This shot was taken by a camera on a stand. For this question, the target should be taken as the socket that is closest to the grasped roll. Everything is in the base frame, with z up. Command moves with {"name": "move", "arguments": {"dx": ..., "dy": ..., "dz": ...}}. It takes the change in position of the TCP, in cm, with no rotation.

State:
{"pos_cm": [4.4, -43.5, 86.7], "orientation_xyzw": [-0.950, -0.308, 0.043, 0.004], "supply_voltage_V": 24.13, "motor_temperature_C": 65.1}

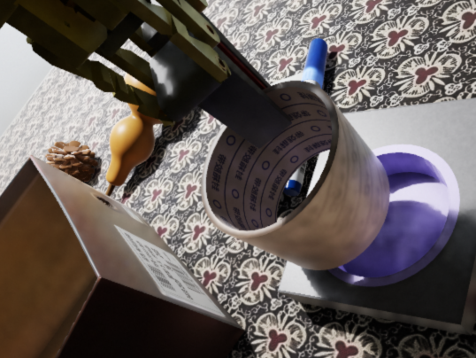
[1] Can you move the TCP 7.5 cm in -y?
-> {"name": "move", "arguments": {"dx": 0.0, "dy": -7.5, "dz": 0.0}}

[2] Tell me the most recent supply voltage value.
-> 24.13 V
